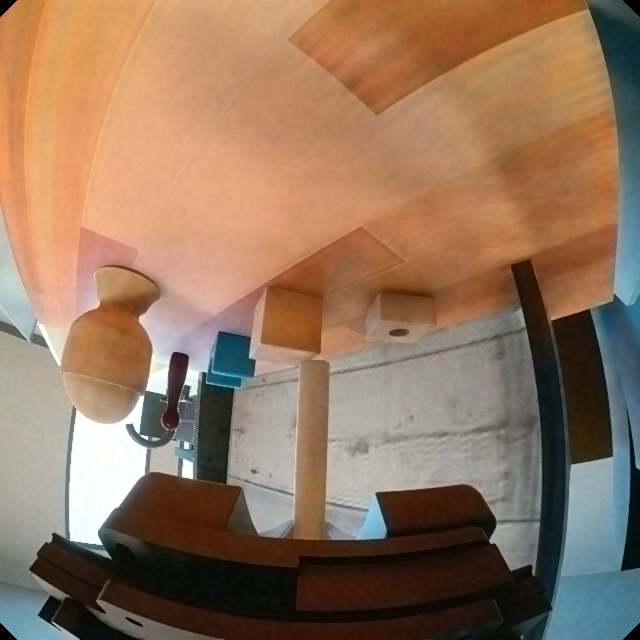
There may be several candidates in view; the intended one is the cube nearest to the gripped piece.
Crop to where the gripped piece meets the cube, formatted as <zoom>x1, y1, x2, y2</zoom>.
<zoom>200, 260, 400, 460</zoom>
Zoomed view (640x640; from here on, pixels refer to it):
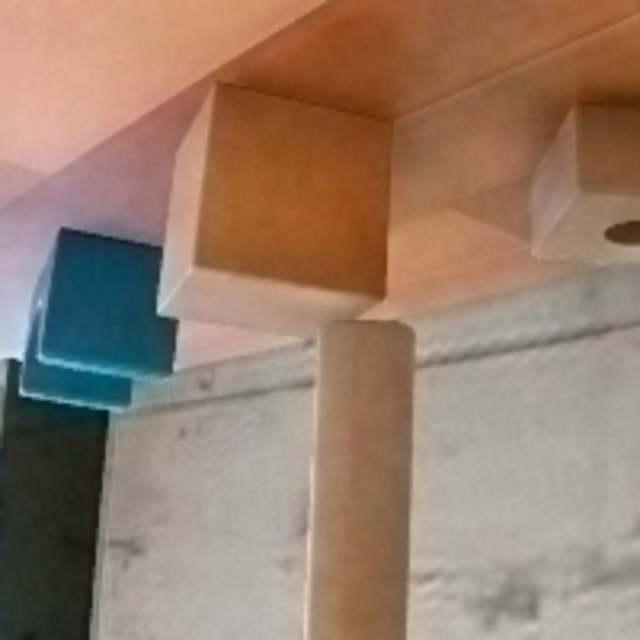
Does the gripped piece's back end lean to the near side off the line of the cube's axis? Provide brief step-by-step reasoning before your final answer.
If it were straight, the gripped piece would be seen about 75° from end-on
It's seen about 79° from end-on
Its back end leans 79 - 75 = 4° to the far side, so its leading end points to the near side
Answer: no
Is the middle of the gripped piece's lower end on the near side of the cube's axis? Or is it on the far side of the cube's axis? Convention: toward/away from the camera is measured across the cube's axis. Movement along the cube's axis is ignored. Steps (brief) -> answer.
Leading end at (367, 329), cube at (264, 309)
Gap along the axis ≈ 0.9 mm
Pushed straight on, it lands at (367, 323)
Its miss has a component of 7.2 px to the far side
Scale that way ≈ 1.73 px/mm
Offset = 7.2 / 1.73 = 4.2 mm
Answer: far side
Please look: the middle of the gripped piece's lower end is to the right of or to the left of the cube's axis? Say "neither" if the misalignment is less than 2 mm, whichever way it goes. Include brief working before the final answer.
Leading end at (367, 329), cube at (264, 309)
Gap along the axis ≈ 0.9 mm
Pushed straight on, it lands at (367, 323)
Its miss has a component of 103.9 px right
Scale that way ≈ 6.4 px/mm
Offset = 103.9 / 6.4 = 16.2 mm
Answer: right
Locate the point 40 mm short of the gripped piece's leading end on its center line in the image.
(360, 583)
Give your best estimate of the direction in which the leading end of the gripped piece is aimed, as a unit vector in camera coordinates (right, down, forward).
[0.02, -0.94, 0.34]
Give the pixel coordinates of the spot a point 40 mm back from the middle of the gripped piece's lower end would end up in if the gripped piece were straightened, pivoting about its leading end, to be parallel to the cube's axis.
(355, 583)
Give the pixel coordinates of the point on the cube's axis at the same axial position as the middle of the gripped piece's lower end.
(263, 315)
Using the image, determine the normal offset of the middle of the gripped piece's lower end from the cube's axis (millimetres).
16.8 mm
